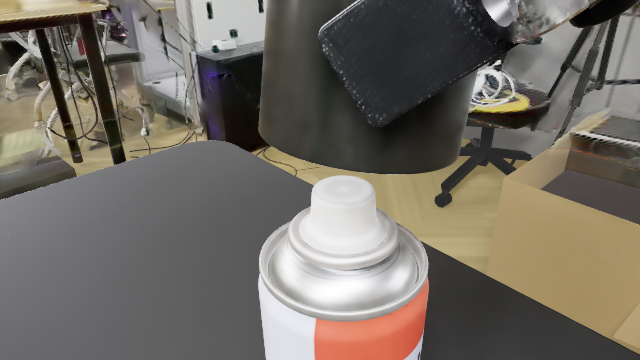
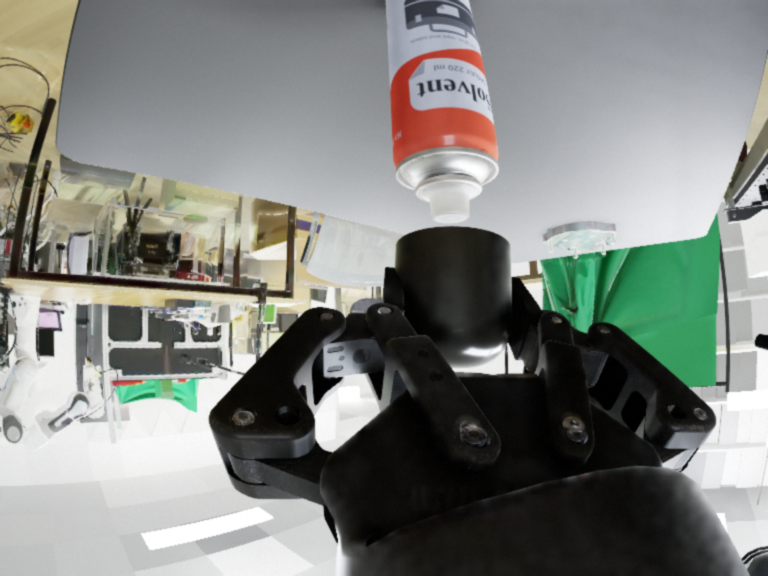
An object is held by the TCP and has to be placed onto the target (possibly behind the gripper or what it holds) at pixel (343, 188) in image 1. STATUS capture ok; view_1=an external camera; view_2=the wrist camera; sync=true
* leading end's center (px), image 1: (357, 136)
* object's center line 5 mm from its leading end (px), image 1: (360, 118)
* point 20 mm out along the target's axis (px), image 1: (343, 120)
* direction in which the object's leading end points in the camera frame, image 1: [-0.11, 0.92, 0.38]
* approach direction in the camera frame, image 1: [0.02, 0.88, 0.47]
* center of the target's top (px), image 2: (450, 218)
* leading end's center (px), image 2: (453, 248)
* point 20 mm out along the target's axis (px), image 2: (453, 260)
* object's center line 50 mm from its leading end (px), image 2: (450, 360)
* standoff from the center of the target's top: 15.2 mm
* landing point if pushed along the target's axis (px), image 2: (450, 216)
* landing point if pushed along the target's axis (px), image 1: (356, 187)

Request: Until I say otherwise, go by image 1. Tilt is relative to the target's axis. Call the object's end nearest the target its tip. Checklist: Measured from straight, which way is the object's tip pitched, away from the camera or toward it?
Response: The tip is pitched 6° toward the camera.

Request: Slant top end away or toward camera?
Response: toward

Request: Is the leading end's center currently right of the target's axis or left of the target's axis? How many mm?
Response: right, 3.8 mm

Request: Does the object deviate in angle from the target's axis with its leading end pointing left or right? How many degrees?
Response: left, 7°

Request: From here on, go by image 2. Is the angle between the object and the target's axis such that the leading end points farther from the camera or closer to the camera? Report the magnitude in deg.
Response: farther, 8°

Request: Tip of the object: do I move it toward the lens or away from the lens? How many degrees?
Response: Toward the lens, 8°
